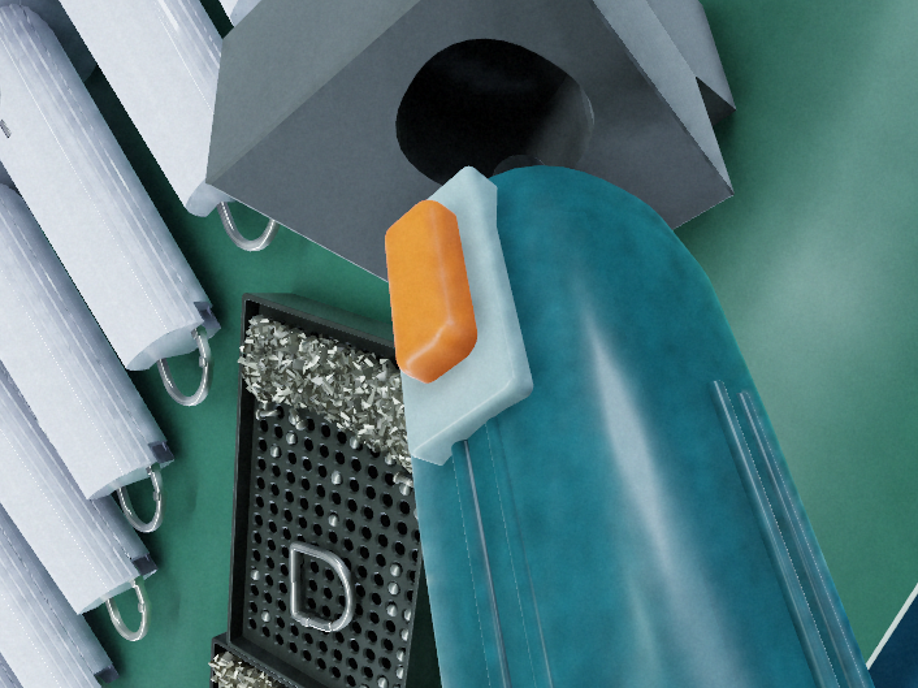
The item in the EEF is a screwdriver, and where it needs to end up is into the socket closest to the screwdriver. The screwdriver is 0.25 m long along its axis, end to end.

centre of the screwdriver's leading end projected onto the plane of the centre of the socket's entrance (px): (518, 166)
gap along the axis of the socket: 2.6 mm
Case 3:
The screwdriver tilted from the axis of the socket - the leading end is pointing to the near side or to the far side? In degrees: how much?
far side, 6 degrees
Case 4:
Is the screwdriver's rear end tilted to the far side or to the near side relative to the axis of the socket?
near side
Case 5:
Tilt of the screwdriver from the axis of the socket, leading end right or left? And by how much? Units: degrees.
left, 4 degrees
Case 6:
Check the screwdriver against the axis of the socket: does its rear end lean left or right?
right
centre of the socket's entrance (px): (497, 131)
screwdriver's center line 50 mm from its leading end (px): (592, 445)
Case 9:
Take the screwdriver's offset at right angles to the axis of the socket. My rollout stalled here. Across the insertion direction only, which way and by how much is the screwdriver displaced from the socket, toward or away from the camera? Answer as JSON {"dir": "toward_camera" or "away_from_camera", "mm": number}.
{"dir": "away_from_camera", "mm": 6.9}
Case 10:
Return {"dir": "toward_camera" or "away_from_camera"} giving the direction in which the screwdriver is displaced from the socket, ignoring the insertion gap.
{"dir": "away_from_camera"}
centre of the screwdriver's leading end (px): (520, 178)
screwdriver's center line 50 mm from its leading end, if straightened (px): (565, 469)
